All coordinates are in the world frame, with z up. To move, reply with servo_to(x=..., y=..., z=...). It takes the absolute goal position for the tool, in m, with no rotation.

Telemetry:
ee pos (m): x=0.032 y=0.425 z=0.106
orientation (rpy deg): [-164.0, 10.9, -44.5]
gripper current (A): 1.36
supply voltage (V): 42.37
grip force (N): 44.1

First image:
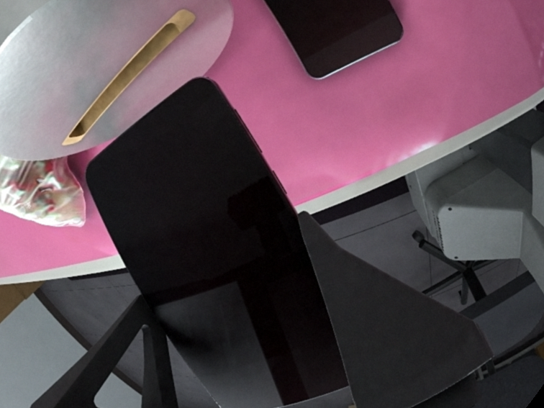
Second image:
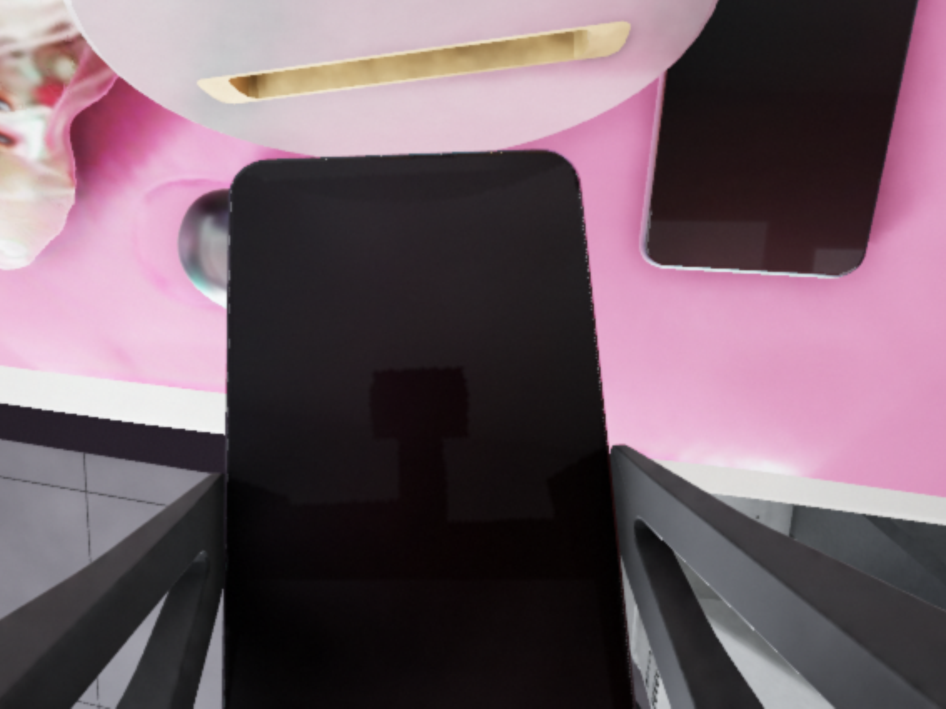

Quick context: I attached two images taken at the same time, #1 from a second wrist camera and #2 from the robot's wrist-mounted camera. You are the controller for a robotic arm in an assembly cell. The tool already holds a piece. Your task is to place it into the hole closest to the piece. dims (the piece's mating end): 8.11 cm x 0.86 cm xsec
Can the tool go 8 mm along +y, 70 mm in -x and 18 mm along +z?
servo_to(x=-0.038, y=0.433, z=0.124)
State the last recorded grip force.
44.1 N
